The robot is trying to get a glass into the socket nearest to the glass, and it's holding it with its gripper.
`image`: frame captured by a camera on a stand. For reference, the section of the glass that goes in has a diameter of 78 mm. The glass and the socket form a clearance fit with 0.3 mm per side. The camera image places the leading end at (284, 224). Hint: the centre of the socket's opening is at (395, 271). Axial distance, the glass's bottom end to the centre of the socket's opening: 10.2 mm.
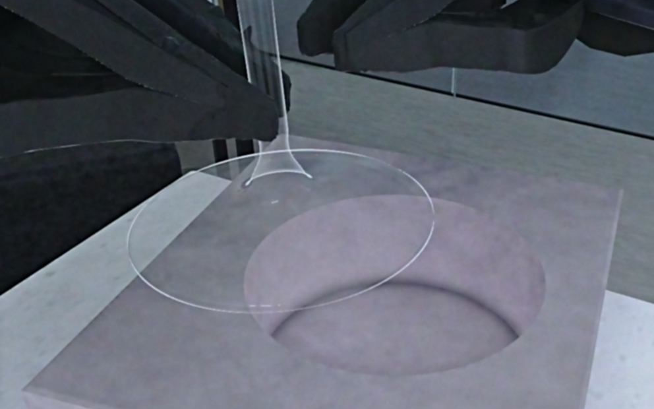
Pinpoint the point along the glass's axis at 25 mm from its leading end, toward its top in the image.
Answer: (272, 137)
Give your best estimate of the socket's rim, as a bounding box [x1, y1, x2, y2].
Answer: [243, 195, 545, 375]
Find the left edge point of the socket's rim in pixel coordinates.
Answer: (243, 277)
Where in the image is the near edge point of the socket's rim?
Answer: (409, 375)
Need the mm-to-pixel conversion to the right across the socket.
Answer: 3.8
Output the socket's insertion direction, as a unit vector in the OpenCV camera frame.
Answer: [-0.03, 0.82, 0.57]
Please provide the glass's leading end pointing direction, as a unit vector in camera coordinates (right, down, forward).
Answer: [0.02, 0.83, 0.56]
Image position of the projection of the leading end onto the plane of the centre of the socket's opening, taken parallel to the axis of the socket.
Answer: (287, 256)
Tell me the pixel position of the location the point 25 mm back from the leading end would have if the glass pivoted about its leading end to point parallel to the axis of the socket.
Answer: (277, 137)
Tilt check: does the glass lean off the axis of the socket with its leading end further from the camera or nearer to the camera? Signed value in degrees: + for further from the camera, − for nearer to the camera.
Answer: -1
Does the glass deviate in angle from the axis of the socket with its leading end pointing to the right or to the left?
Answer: right
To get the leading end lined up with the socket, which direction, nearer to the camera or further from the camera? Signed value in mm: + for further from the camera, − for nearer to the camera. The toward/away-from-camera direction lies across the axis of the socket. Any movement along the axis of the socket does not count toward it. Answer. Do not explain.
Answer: -9.0
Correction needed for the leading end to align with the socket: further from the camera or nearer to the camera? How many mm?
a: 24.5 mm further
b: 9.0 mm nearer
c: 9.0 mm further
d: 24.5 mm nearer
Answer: b
